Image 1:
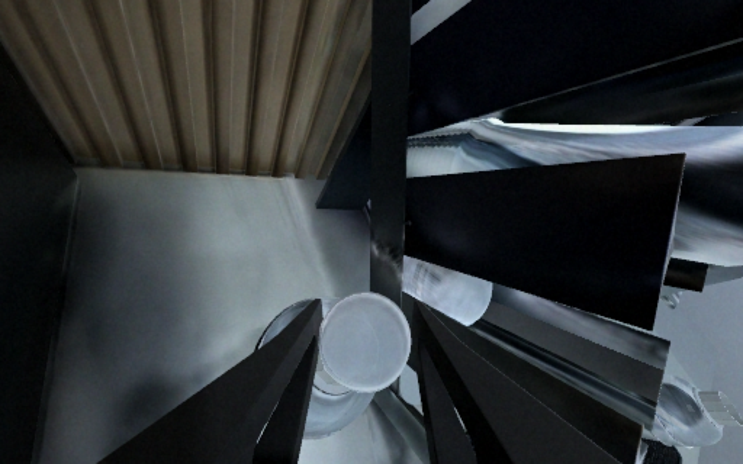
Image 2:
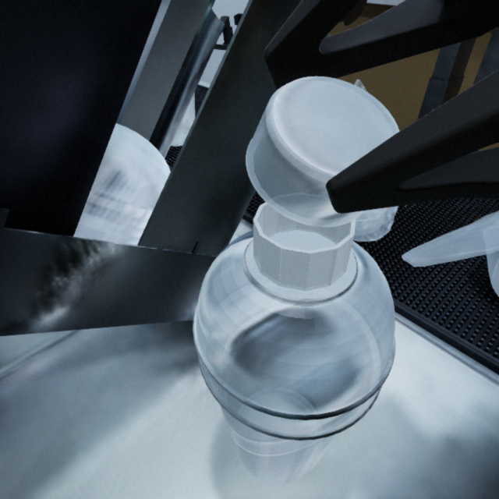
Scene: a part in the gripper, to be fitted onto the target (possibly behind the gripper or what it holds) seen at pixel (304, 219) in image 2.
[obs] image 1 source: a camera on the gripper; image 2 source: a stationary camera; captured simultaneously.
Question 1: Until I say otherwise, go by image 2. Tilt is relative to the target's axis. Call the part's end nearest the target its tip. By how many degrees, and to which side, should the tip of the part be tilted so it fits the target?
16° to the right
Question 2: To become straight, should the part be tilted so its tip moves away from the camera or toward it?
It should be tilted so its tip moves toward the camera.
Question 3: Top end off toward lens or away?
toward
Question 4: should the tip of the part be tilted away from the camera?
no
